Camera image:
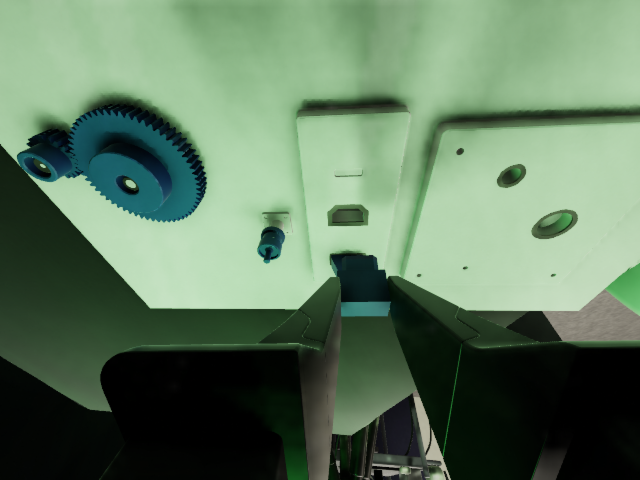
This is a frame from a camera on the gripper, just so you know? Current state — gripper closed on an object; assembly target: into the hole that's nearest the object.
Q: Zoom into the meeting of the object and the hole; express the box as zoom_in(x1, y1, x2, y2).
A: zoom_in(280, 180, 440, 340)
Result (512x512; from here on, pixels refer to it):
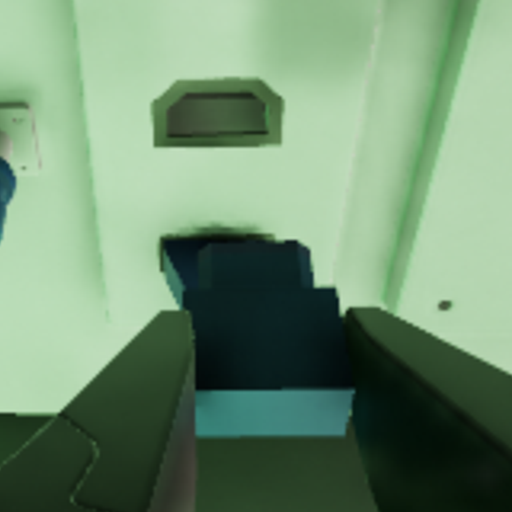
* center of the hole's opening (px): (217, 114)
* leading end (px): (253, 257)
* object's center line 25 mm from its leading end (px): (266, 406)
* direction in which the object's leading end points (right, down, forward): [0.04, -0.72, 0.70]
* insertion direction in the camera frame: [0.04, -0.68, 0.74]
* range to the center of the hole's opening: 14.7 cm
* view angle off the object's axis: 51°
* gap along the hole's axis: 33.2 mm
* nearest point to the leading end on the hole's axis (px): (226, 248)
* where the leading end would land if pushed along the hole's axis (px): (239, 123)
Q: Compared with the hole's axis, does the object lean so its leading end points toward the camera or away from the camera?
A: toward
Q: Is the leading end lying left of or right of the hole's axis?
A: right
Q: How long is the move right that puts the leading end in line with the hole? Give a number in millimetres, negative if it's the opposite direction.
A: -3.8
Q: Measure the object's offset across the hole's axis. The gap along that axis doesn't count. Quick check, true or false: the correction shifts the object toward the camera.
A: True
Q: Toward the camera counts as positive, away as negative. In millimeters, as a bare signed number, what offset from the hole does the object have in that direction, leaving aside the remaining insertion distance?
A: -2.6
